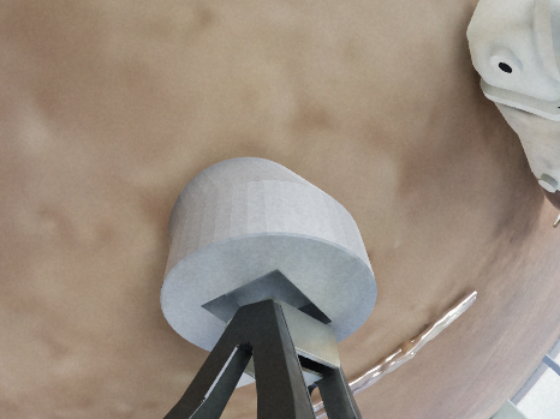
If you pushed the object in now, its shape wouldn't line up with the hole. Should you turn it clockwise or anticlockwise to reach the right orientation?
Turn it clockwise.
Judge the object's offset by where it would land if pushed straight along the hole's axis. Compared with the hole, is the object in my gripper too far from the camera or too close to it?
It's too far from the camera.
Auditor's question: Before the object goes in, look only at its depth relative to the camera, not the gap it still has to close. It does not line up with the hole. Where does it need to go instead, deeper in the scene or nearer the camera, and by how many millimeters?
Nearer the camera, 5.5 mm
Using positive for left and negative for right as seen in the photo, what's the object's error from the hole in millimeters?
-3.8 mm
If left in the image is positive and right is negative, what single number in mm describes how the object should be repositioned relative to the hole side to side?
+3.8 mm
